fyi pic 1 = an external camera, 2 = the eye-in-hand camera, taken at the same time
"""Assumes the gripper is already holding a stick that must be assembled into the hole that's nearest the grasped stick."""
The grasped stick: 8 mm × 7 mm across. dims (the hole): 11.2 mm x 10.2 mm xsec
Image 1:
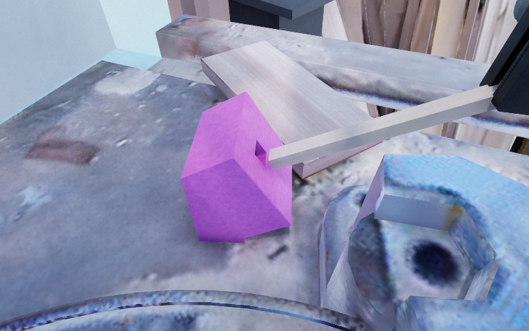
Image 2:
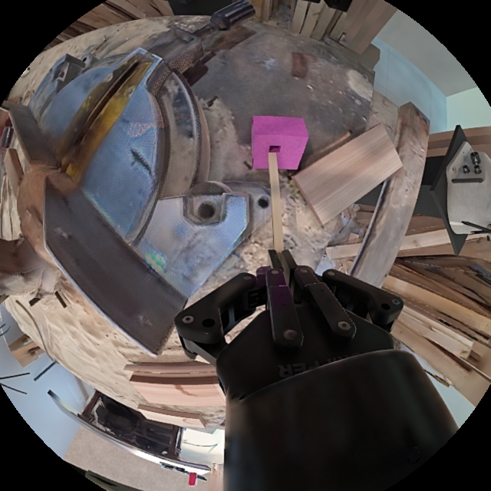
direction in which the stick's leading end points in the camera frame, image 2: [-0.02, -0.99, 0.14]
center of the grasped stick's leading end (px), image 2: (271,154)
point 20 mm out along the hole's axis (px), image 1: (295,139)
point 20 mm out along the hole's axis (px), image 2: (276,163)
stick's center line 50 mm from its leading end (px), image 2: (275,199)
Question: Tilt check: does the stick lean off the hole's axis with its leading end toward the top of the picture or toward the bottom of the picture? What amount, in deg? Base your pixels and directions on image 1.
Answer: up, 4°
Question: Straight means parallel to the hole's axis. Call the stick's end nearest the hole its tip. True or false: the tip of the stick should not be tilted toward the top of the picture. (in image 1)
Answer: True
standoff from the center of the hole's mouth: 4.5 mm
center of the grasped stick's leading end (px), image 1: (271,159)
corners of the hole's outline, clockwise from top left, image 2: (269,145), (280,145), (279,152), (268,152)
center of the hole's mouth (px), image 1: (260,153)
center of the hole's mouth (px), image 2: (274,148)
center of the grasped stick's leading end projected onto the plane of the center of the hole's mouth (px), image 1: (264,162)
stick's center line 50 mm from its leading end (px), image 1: (371,131)
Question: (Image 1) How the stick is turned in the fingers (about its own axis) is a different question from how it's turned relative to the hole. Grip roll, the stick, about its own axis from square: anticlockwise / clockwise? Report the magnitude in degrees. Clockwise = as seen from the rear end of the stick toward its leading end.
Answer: Hard to tell from this view: probably between 20° clockwise and 10° anticlockwise. A closer look or another angle would help.
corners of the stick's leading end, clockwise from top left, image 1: (269,149), (274,158), (274,169), (268,160)
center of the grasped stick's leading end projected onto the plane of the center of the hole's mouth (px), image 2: (271,151)
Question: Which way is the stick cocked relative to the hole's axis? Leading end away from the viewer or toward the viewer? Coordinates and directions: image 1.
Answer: toward
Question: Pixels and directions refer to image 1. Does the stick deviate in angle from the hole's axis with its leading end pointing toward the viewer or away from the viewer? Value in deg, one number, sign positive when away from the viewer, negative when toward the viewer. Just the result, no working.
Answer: -4
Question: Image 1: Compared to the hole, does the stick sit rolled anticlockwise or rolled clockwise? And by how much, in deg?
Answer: Unclear from this view: probably between 14° clockwise and 16° anticlockwise. I'd look again from closer, or from another side.
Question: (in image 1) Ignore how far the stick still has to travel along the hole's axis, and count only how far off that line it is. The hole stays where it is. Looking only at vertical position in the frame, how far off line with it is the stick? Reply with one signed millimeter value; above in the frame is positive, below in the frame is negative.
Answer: -5.0 mm
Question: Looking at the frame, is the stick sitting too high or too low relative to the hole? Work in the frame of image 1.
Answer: Too low
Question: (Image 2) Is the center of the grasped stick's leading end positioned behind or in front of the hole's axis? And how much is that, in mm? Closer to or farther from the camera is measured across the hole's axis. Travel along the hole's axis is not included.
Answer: behind, 3.3 mm
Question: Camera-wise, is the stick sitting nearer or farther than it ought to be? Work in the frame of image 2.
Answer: farther
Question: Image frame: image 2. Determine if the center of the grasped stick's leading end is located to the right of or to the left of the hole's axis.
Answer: left
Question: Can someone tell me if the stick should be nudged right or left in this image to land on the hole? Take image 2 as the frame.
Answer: It should be nudged right.
